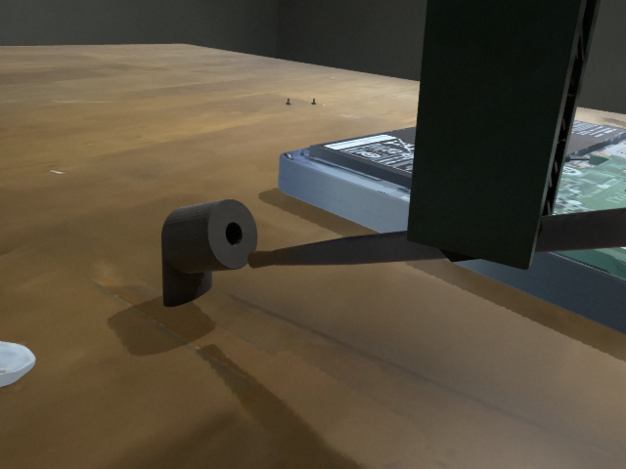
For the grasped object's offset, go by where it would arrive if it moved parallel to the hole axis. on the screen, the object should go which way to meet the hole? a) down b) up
b
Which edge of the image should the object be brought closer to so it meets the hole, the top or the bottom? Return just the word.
top
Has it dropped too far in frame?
Yes
